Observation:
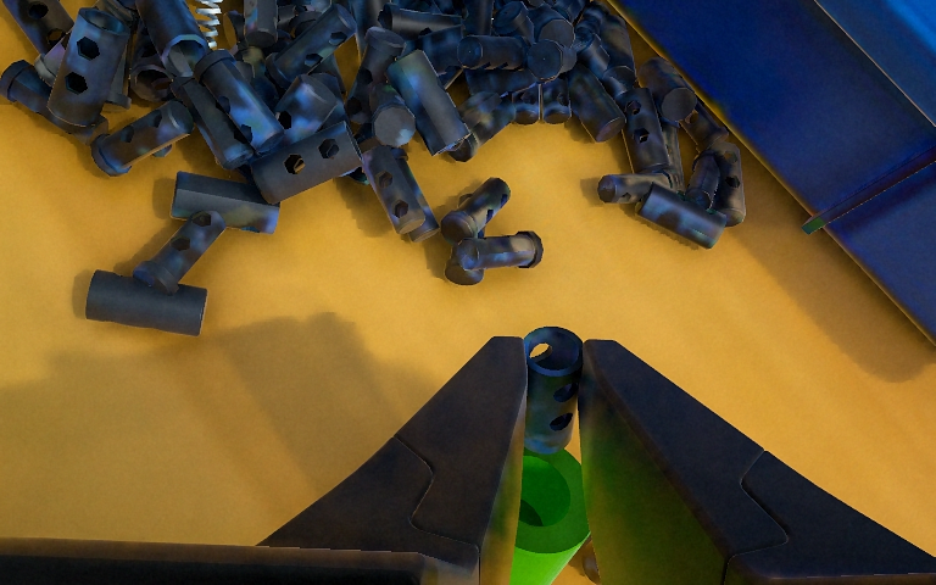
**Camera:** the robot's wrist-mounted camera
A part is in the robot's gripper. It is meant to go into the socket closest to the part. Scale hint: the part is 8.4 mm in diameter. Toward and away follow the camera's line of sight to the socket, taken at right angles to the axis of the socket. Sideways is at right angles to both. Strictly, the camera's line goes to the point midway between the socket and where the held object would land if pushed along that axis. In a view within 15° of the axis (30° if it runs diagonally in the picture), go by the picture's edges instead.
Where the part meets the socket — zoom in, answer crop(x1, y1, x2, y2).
crop(410, 290, 660, 540)
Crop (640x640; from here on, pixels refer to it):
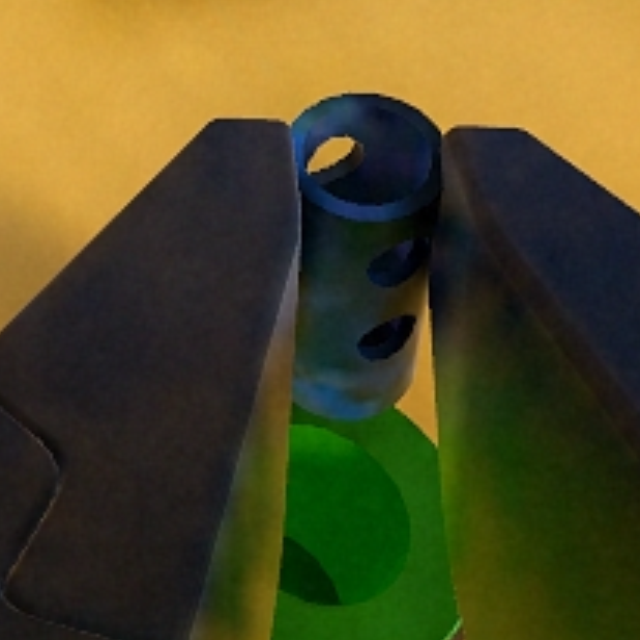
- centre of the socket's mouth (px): (316, 512)
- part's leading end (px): (341, 360)
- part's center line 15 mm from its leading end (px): (362, 192)
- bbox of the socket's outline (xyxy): [220, 425, 411, 605]
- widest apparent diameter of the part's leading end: 150 px
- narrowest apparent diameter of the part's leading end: 123 px
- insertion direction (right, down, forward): [-0.28, 0.67, 0.68]
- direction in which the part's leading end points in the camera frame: [-0.01, 0.70, 0.72]
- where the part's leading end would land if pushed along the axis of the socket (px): (326, 384)
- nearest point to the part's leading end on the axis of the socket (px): (331, 489)
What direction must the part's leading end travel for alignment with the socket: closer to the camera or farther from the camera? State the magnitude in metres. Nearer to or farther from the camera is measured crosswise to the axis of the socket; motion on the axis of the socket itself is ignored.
closer, 0.0080 m
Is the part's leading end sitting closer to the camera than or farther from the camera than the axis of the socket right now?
farther
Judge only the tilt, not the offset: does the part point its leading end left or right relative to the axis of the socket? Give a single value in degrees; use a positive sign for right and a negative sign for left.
13.3
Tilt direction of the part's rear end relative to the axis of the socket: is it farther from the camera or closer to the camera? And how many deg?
closer, 8.3°
